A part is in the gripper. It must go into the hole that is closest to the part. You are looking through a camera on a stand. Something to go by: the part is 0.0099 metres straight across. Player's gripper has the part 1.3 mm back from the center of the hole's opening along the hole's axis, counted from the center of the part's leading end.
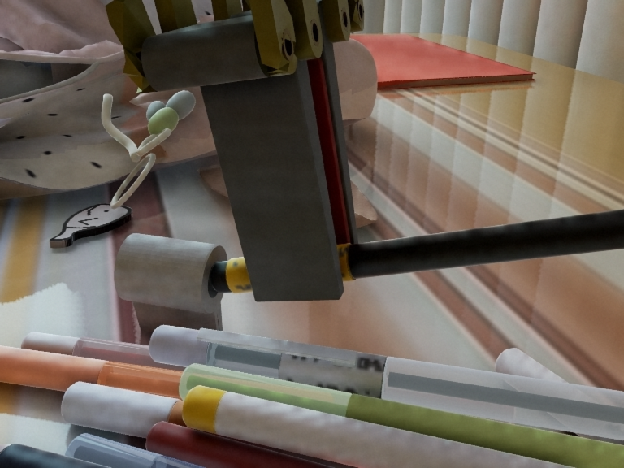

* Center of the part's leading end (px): (216, 278)
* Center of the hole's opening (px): (215, 279)
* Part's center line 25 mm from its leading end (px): (298, 268)
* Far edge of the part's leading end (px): (223, 278)
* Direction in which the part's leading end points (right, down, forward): [-0.94, 0.13, 0.33]
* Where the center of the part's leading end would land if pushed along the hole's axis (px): (211, 277)
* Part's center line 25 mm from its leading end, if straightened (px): (301, 291)
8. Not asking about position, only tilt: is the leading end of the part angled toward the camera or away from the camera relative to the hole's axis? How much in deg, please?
8 degrees away
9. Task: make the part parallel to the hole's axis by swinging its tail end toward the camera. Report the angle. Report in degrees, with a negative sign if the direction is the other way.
-8
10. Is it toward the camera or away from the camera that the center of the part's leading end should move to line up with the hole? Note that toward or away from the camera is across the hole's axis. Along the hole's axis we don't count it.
Away
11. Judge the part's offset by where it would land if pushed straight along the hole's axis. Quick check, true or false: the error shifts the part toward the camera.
True
